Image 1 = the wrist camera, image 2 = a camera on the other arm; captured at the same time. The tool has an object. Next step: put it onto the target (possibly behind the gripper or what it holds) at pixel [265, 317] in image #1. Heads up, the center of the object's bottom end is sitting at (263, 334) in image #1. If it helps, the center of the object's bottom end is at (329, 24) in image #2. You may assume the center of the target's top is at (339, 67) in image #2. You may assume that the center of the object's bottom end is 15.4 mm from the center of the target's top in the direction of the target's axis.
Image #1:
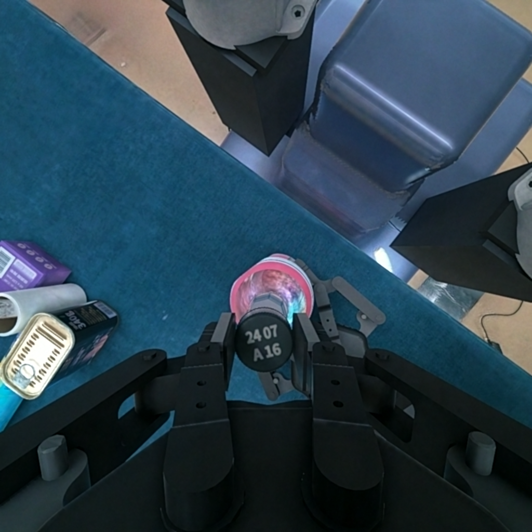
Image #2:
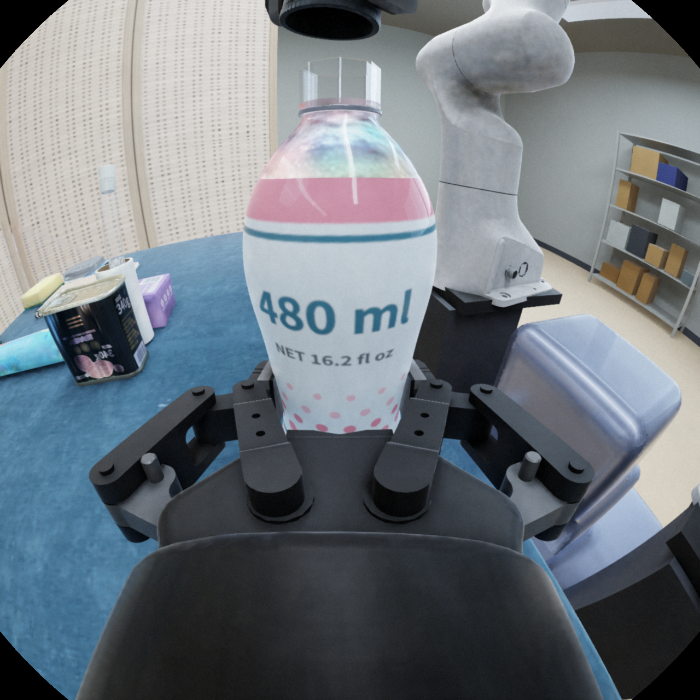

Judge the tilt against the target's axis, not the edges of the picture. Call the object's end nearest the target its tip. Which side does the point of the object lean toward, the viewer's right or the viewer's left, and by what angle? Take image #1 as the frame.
The viewer's left, 4.1°

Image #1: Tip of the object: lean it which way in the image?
Right

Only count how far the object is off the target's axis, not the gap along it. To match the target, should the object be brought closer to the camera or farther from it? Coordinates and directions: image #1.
Closer

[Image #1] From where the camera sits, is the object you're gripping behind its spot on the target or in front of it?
Behind

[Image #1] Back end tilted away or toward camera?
toward

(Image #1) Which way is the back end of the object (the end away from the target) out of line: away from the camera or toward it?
Toward it
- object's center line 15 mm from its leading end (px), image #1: (264, 341)
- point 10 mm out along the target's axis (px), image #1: (264, 322)
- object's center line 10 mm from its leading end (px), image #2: (333, 1)
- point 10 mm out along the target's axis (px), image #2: (340, 42)
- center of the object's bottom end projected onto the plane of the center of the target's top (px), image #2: (328, 64)
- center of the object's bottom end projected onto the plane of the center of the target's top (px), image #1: (265, 326)

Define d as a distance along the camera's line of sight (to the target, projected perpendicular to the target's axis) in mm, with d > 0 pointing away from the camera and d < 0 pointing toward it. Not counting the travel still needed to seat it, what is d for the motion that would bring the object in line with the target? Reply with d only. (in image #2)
4.2
